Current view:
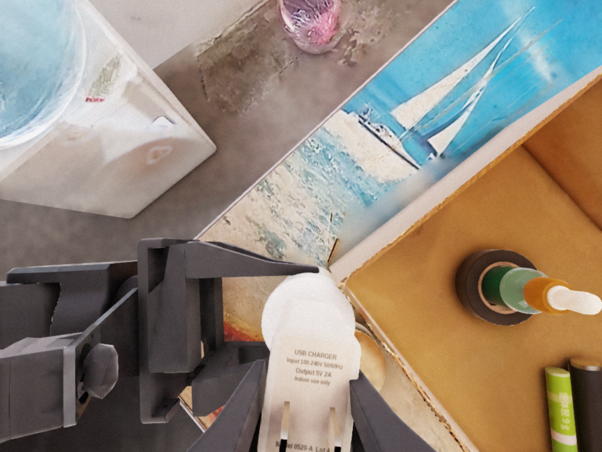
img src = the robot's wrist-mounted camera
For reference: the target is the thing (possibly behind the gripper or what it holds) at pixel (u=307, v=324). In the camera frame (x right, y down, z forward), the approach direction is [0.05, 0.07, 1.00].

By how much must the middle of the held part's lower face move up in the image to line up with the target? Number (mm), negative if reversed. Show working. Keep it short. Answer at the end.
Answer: Leading end at (305, 345), target at (307, 324)
Gap along the axis ≈ 27.3 mm
Pushed straight on, it lands at (307, 328)
Its miss has a component of 4.4 px down in the image
Scale that way ≈ 1.91 px/mm
Offset = 4.4 / 1.91 = 2.3 mm
=> 2.3

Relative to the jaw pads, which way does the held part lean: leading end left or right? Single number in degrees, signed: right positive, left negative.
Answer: 0

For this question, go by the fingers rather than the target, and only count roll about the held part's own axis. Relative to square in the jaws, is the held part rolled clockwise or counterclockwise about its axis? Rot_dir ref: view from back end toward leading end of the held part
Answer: clockwise
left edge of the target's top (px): (261, 323)
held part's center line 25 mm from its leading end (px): (307, 368)
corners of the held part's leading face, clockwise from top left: (282, 297), (340, 304), (329, 394), (270, 387)
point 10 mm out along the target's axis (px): (307, 329)
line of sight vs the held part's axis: 18°
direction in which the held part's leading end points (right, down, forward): [-0.01, 0.08, 1.00]
